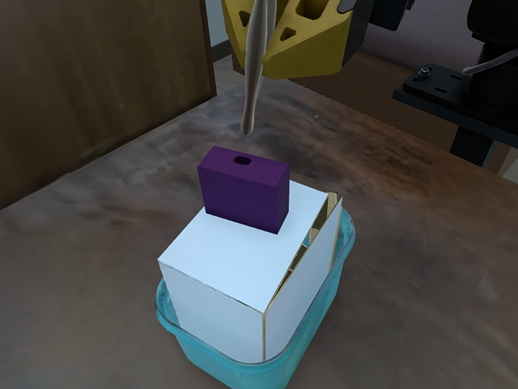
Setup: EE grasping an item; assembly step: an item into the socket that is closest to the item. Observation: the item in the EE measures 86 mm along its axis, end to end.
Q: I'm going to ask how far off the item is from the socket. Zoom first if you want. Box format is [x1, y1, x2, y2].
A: [200, 60, 330, 190]
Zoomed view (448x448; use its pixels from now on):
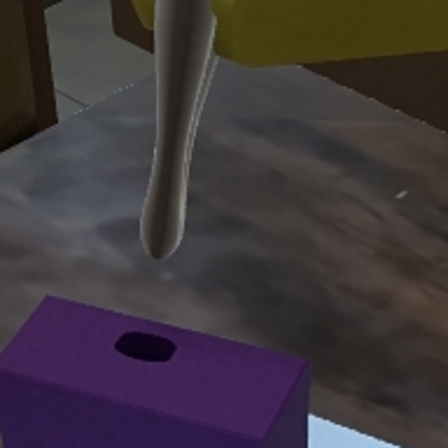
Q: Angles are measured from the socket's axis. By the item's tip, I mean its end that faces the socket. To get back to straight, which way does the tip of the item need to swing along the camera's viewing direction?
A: Toward the camera
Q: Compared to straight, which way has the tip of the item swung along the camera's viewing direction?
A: Away from the camera
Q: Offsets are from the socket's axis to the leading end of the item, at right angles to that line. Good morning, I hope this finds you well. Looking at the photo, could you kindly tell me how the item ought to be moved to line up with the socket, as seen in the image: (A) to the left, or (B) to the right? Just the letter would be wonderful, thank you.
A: A
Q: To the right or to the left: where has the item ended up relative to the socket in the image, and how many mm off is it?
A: To the right, 3.0 mm
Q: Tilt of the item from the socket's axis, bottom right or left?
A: left
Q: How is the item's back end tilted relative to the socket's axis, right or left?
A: right
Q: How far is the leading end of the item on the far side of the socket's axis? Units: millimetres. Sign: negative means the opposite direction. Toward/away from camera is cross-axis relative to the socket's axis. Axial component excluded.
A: 0.4
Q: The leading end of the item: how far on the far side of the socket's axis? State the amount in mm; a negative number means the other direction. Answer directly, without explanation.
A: 0.4
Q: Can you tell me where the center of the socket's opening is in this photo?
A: (145, 346)
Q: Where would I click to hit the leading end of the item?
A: (157, 253)
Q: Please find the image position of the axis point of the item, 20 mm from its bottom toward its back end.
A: (174, 141)
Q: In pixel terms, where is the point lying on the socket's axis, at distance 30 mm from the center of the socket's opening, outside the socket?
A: (131, 182)
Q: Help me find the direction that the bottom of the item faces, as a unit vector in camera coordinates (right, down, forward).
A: [-0.14, 0.65, 0.75]
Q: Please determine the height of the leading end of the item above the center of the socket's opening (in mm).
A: 17.2
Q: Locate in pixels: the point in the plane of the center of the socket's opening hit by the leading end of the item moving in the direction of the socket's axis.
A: (164, 343)
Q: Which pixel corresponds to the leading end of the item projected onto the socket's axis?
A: (137, 256)
